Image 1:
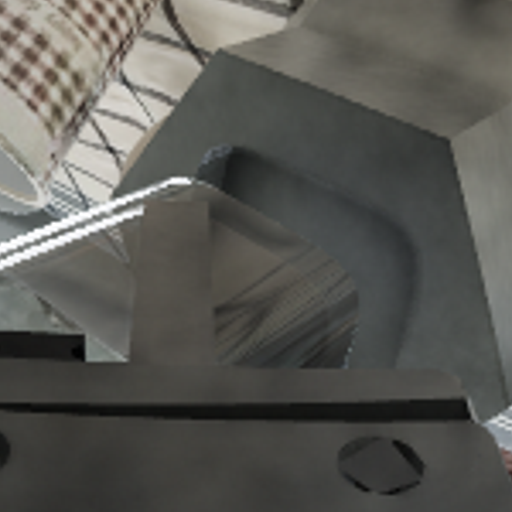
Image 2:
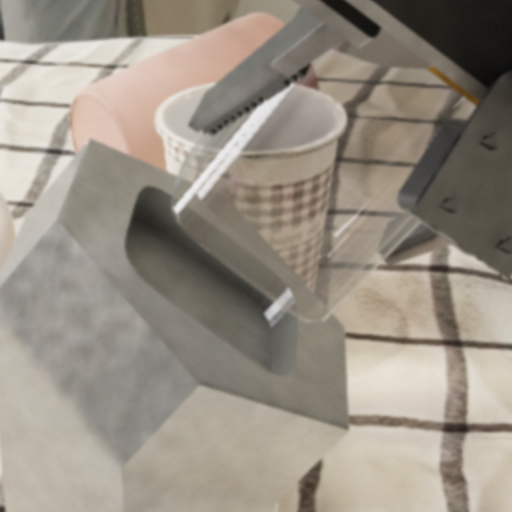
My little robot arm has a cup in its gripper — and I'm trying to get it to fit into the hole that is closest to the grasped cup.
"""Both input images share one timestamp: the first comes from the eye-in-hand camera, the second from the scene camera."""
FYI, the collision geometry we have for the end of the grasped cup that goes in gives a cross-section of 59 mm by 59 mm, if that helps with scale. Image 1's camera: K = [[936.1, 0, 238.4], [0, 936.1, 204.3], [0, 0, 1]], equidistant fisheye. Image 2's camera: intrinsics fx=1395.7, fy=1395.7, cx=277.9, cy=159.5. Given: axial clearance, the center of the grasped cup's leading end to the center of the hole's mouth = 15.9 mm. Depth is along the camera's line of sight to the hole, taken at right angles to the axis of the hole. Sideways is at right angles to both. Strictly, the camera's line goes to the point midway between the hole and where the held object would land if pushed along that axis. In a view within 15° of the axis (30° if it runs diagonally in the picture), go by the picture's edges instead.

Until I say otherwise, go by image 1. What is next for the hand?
Roll the cup 3.2° counterclockwise, as seen from its tail end. Then slide it straight in.
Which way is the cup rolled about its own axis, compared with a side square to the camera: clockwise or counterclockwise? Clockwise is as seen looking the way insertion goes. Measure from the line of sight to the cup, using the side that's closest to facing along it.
Counterclockwise
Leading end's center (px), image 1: [245, 316]
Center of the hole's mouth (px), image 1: [286, 292]
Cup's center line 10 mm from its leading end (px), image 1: [217, 333]
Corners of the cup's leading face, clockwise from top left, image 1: [171, 158], [377, 274], [316, 466], [143, 347]
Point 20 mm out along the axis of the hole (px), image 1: [236, 325]
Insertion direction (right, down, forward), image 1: [0.61, -0.30, 0.74]
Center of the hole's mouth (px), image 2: [215, 277]
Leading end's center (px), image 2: [249, 240]
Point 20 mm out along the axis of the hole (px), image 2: [257, 231]
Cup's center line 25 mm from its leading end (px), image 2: [302, 180]
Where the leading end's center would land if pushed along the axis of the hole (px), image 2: [216, 276]
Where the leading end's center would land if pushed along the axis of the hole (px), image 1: [284, 290]
